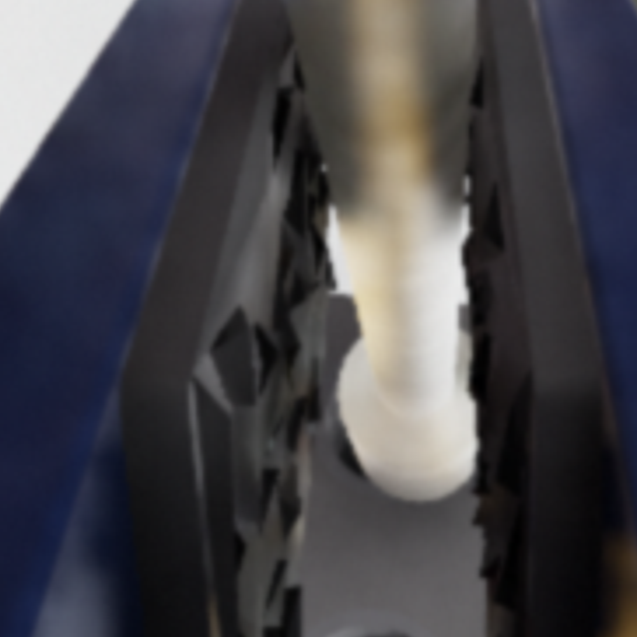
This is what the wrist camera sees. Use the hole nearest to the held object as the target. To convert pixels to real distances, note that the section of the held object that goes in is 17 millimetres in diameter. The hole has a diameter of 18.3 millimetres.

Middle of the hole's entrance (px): [394, 418]
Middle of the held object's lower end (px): [419, 437]
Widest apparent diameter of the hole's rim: 137 px
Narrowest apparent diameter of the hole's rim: 129 px
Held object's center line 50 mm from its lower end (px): [407, 367]
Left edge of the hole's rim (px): [325, 424]
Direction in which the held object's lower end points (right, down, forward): [-0.04, 0.25, 0.97]
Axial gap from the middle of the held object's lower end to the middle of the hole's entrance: 5.8 mm
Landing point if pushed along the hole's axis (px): [420, 448]
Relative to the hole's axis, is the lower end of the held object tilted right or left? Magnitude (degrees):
Right, 1 degree
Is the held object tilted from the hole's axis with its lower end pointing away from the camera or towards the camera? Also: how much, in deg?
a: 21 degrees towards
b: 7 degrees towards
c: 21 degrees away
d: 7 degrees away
d
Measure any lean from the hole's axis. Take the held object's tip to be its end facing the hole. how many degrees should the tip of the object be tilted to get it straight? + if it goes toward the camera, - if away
+7°
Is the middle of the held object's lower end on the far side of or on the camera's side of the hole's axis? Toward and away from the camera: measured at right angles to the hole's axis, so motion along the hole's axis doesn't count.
Camera's side
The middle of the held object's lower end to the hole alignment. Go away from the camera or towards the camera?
Away
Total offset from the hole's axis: 5.5 mm
